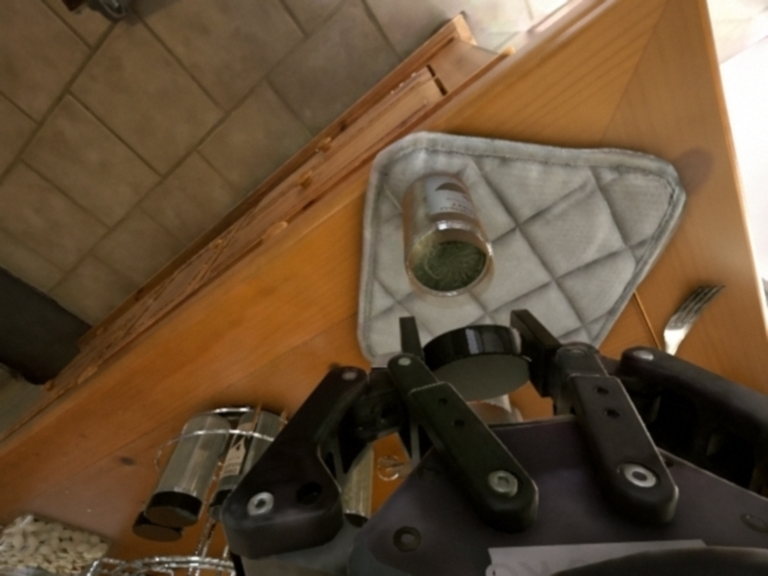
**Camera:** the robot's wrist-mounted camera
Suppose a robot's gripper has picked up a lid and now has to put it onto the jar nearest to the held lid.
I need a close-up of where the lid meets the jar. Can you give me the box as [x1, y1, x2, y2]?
[310, 180, 580, 450]
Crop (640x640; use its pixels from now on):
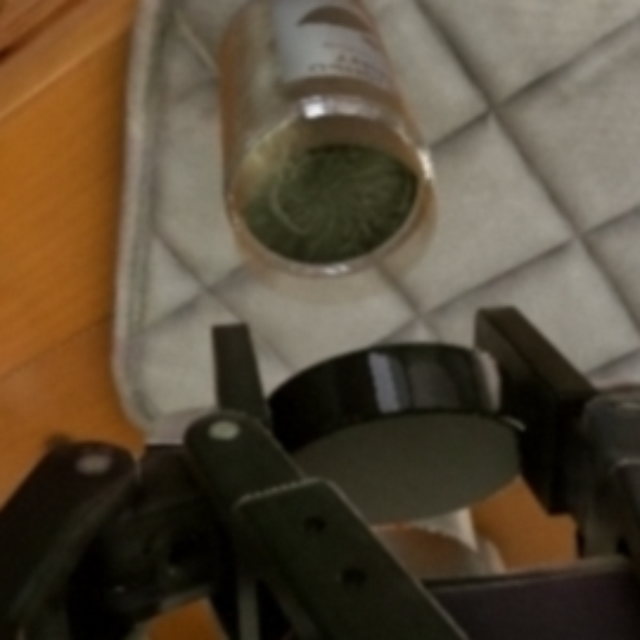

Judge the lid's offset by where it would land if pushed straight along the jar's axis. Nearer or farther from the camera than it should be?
farther

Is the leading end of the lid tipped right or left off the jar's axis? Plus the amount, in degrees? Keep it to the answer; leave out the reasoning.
0 degrees

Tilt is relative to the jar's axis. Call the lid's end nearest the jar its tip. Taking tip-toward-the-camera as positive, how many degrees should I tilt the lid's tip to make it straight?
-15 degrees

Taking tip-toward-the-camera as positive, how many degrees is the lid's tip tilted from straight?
15 degrees
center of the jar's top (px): (334, 228)
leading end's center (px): (382, 411)
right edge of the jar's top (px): (438, 205)
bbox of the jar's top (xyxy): [233, 139, 437, 305]
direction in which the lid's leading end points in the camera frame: [-0.05, -0.77, 0.63]
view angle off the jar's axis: 35 degrees
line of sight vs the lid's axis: 63 degrees
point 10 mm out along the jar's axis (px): (340, 258)
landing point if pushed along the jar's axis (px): (355, 288)
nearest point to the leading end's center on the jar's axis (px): (359, 346)
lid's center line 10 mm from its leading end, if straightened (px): (392, 455)
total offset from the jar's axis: 1.6 cm
